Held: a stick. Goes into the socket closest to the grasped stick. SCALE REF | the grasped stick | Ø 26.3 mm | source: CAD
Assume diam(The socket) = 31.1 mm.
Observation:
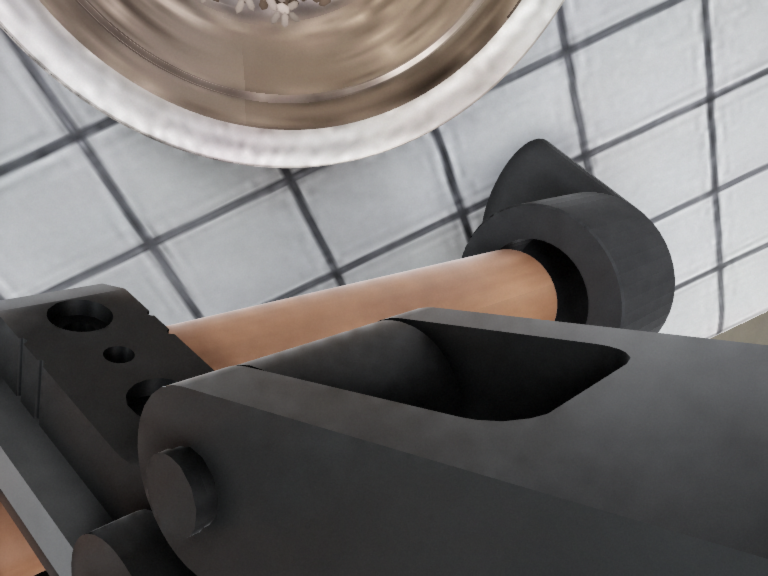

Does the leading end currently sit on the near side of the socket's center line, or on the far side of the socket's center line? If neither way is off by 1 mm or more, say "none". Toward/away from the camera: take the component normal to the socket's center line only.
Far side

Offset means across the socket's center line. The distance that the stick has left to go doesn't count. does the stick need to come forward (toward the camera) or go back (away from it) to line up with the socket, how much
forward, 4 mm

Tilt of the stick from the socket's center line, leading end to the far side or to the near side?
Far side

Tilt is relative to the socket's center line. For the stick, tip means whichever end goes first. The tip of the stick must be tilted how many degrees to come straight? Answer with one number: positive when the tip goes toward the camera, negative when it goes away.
+3°

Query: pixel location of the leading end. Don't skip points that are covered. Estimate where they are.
(513, 298)

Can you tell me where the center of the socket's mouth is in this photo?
(532, 298)

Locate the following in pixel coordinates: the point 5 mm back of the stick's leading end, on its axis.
(503, 301)

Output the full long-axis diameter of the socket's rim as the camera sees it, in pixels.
121 px

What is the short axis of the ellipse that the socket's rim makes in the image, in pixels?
102 px

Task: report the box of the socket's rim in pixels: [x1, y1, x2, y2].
[482, 238, 588, 357]

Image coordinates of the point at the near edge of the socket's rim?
(583, 279)

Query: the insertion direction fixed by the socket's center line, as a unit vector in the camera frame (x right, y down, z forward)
[0.69, -0.19, 0.70]

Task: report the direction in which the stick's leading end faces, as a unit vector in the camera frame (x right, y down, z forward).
[0.65, -0.16, 0.74]

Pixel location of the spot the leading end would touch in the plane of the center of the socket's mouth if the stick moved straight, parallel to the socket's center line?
(516, 297)
